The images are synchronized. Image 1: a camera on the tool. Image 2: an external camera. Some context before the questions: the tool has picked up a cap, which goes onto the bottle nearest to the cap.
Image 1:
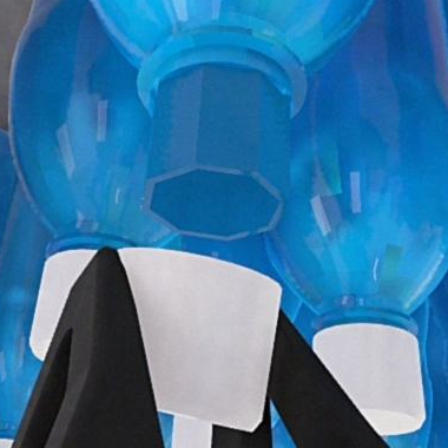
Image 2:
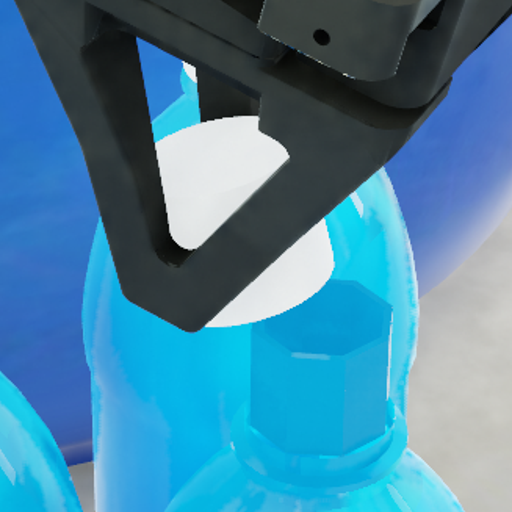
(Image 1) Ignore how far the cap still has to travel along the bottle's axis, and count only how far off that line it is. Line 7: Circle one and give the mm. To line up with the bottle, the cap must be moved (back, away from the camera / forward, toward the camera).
Forward, toward the camera, 13.1 mm
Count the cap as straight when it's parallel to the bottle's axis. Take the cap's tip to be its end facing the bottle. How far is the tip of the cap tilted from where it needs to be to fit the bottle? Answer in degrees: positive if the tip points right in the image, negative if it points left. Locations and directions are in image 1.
+6.7°
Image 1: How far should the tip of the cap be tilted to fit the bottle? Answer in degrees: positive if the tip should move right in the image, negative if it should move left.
-6.7°
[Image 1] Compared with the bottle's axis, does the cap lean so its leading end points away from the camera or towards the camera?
towards
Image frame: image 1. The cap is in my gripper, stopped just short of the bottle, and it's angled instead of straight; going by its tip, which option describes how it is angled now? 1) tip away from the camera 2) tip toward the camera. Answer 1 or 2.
2
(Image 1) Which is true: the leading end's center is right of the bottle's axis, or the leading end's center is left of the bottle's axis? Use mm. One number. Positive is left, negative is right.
+2.3
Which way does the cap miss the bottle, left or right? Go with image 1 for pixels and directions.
left
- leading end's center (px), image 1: x=195, y=273
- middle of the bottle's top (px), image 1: x=213, y=205
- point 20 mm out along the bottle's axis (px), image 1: x=205, y=317
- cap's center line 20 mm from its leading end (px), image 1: x=172, y=387
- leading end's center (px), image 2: x=246, y=279
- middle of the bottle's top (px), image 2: x=322, y=318
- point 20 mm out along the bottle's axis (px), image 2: x=325, y=221
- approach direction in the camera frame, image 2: [-0.05, 0.83, 0.55]
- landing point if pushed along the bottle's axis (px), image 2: x=246, y=311
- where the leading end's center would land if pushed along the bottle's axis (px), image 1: x=197, y=240
